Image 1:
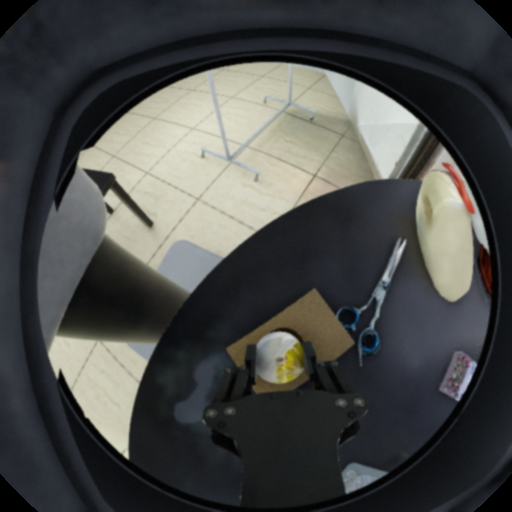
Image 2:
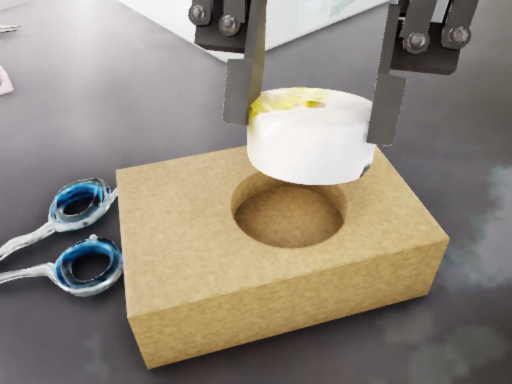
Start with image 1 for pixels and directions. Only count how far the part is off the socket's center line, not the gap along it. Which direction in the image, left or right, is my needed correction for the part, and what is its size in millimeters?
Right, 5.3 mm
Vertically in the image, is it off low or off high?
Low
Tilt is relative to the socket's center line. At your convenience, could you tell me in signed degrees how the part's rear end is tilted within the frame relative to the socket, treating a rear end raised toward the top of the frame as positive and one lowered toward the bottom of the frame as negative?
-15.0°
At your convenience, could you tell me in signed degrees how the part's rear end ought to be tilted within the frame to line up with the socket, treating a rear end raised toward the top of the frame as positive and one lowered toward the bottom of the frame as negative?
+15.0°
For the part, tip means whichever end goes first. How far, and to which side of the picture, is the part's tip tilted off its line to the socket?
1.7° to the left
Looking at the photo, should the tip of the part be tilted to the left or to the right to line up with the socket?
To the right.
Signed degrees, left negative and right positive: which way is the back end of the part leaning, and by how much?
+1.7°
